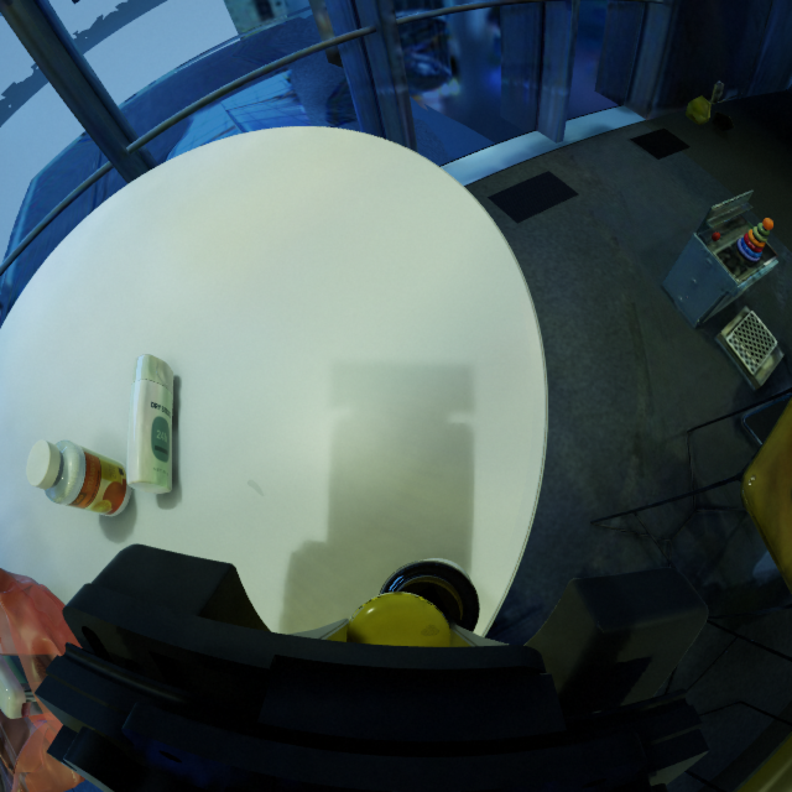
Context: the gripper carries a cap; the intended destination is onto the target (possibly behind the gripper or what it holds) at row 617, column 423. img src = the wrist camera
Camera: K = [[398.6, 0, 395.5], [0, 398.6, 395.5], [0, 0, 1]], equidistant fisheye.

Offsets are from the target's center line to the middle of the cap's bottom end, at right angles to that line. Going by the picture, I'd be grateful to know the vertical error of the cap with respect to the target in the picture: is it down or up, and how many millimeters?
Down, 8 mm
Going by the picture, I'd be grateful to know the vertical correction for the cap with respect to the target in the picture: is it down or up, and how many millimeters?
Up, 8 mm
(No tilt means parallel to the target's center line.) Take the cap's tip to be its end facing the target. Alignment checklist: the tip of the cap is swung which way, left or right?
left
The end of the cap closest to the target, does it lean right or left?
It leans left.
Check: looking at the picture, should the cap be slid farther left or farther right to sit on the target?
Farther right
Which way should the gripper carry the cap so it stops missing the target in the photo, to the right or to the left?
It should carry it to the right.
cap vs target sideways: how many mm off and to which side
9 mm, left
